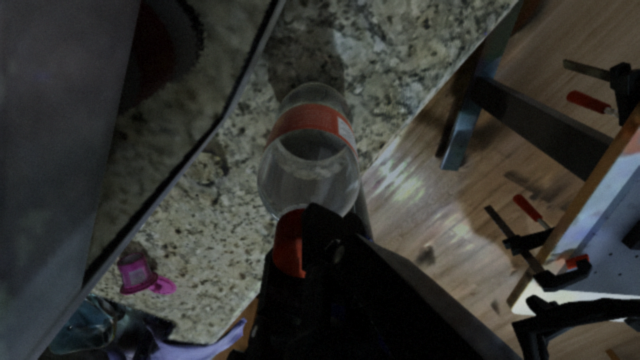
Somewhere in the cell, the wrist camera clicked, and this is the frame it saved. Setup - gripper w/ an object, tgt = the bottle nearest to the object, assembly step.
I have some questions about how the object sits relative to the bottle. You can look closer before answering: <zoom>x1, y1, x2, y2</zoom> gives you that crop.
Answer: <zoom>240, 160, 360, 280</zoom>
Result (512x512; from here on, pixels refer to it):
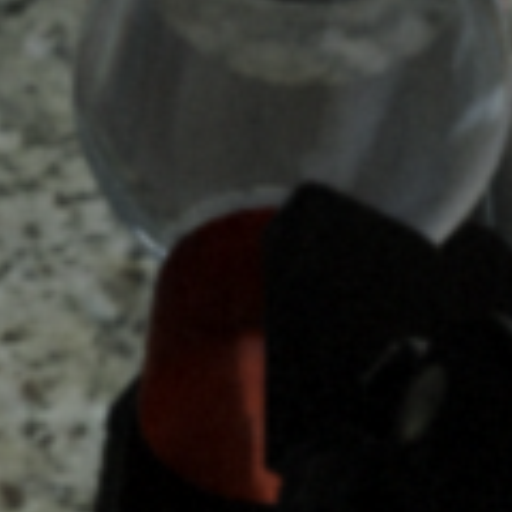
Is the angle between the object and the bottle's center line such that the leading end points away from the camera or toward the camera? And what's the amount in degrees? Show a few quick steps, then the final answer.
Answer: Leading end at (275,300)
10 mm back along its center line: (272,359)
If it were straight, that would be at (269,358)
The difference has a component of 1.1 px away from the camera
At about 6.26 px/mm, that's 1.1 / 6.26 = 0.2 mm
Its rear end leans asin(0.2 / 10) = 1° that way, so its leading end points toward the camera
So: 1 degree toward
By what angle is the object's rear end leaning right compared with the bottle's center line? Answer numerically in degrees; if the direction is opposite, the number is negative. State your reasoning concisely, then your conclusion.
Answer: Leading end at (275,300)
10 mm back along its center line: (272,359)
If it were straight, that would be at (269,358)
The difference has a component of 2.9 px right
At about 8.56 px/mm, that's 2.9 / 8.56 = 0.3 mm
Its rear end leans asin(0.3 / 10) = 2° that way, so its leading end points left
So: 2
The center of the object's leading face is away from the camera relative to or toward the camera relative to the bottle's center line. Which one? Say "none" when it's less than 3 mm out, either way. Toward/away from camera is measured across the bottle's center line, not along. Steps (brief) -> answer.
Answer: Leading end at (275,300), bottle at (273,301)
Gap along the axis ≈ 2.2 mm
Pushed straight on, it lands at (276,289)
Its miss has a component of 12.5 px toward the camera
Scale that way ≈ 6.04 px/mm
Offset = 12.5 / 6.04 = 2.1 mm
So: none
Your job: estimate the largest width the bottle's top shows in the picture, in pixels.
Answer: 262
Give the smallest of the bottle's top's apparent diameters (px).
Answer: 195
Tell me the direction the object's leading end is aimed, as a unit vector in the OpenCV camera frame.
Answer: [-0.01, -0.55, 0.84]
